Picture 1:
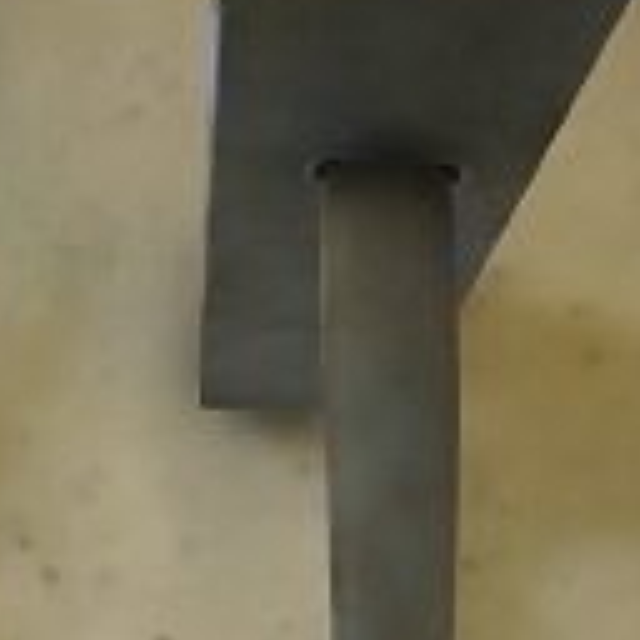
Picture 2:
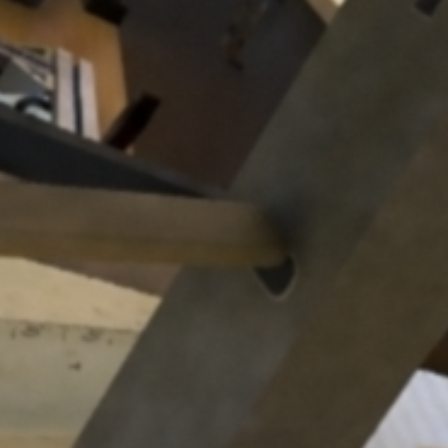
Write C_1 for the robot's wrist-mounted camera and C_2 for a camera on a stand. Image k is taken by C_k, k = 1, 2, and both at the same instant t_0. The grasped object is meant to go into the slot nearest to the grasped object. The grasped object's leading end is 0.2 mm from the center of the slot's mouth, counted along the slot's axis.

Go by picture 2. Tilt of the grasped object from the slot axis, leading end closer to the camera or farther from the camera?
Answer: closer
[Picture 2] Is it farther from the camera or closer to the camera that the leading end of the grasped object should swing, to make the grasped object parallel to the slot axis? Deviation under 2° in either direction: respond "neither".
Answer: farther
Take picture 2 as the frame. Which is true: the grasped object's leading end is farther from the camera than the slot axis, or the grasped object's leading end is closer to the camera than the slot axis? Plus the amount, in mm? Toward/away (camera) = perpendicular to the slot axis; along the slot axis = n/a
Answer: closer, 1 mm
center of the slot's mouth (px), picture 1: (388, 173)
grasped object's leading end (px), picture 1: (386, 161)
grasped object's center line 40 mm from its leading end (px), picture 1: (391, 527)
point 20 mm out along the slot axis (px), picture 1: (392, 343)
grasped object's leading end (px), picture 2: (276, 235)
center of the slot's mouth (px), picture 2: (267, 256)
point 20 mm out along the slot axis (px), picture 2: (163, 233)
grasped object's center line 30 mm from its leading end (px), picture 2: (99, 224)
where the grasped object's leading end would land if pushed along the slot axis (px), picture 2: (277, 236)
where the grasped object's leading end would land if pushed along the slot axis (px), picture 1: (386, 159)
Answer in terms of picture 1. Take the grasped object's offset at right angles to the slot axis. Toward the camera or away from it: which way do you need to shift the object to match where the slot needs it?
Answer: Away
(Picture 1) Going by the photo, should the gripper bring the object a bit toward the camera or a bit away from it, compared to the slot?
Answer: A bit away from the camera, 4 mm.
